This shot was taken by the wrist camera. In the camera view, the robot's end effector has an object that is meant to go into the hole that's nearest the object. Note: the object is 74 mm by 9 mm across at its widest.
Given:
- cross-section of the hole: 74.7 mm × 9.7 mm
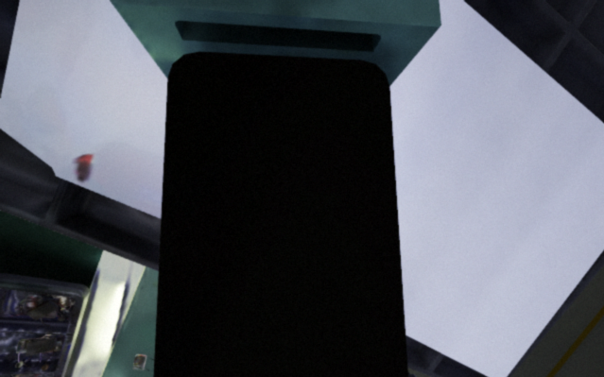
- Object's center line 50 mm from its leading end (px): (285, 204)
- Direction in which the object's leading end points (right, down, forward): [-0.02, -0.99, 0.12]
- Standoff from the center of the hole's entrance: 13.1 mm
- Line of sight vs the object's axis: 56.6°

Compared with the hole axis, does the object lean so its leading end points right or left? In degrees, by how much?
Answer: Left, 0.3°
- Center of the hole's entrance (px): (282, 37)
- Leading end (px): (283, 61)

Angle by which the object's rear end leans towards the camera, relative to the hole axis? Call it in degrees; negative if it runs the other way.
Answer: -0.7
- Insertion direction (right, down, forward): [-0.01, -0.99, 0.13]
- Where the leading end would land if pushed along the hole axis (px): (283, 27)

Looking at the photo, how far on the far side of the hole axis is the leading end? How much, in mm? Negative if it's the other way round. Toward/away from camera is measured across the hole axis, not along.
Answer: -4.9

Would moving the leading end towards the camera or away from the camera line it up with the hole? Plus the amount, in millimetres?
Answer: Away, 4.9 mm
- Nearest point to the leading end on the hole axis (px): (282, 69)
